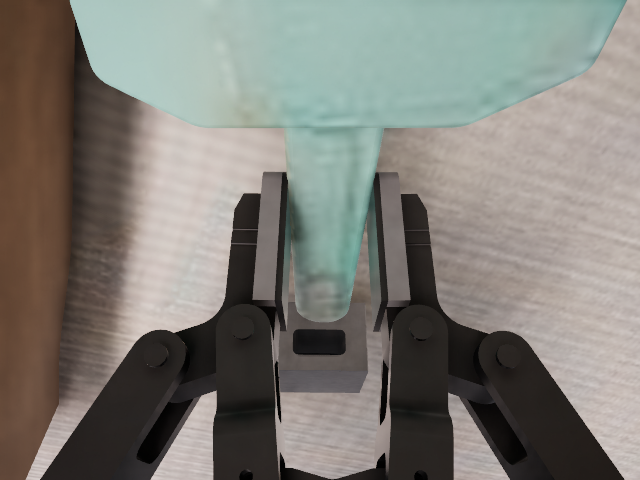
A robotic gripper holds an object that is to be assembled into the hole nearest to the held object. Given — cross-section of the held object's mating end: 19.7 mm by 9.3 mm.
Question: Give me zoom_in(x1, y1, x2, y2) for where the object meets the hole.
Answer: zoom_in(200, 150, 440, 390)
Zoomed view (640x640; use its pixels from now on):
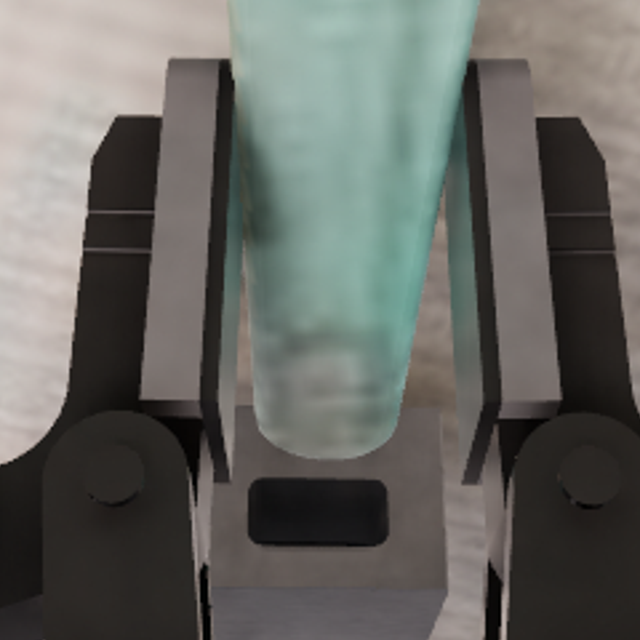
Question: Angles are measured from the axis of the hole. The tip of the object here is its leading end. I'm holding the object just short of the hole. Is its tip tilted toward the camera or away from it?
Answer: Toward the camera.
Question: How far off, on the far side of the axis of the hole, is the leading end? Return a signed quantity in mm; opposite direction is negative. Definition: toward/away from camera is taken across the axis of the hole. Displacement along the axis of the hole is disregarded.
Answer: 0.1
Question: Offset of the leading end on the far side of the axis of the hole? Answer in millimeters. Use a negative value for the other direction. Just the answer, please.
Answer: 0.1
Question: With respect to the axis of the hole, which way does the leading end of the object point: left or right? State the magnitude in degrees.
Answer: 2° right
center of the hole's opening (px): [318, 511]
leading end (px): [326, 435]
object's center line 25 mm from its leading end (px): [333, 310]
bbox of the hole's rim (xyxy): [246, 477, 389, 546]
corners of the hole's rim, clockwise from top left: [248, 477], [387, 479], [389, 546], [246, 545]
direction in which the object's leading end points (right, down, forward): [-0.03, 0.68, 0.73]
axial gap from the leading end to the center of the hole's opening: 30.7 mm
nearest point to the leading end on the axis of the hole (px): [326, 436]
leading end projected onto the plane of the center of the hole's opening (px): [318, 511]
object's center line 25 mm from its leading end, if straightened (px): [335, 355]
